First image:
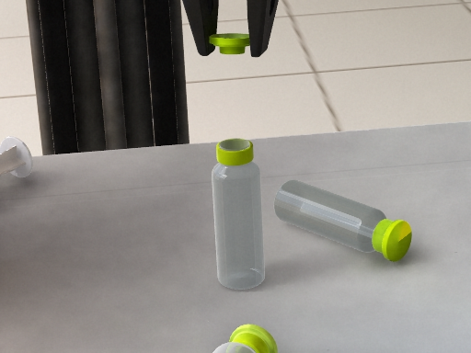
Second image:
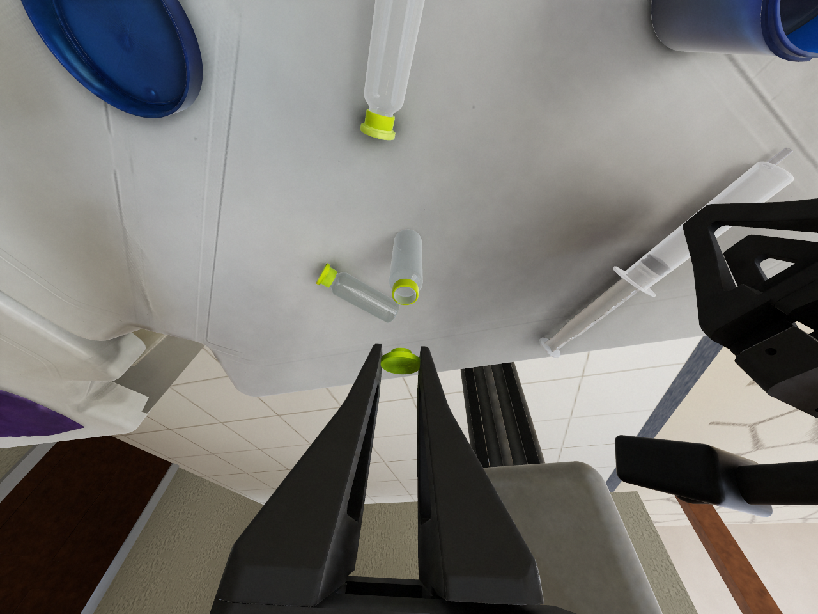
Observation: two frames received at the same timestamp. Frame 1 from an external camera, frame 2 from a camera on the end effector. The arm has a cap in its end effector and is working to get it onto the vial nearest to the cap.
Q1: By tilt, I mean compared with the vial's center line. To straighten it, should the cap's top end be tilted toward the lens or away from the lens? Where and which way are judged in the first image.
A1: Toward the lens, 11 degrees.
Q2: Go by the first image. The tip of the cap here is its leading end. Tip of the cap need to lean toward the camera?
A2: No
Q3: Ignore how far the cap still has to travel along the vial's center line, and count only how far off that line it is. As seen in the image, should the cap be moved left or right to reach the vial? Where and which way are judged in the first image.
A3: Left
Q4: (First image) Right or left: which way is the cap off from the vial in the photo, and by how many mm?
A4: Right, 0.6 mm
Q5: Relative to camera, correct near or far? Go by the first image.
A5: Near
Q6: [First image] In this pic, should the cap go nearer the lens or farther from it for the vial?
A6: Nearer
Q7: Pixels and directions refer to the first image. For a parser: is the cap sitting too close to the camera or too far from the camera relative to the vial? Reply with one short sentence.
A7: It is too far from the camera.
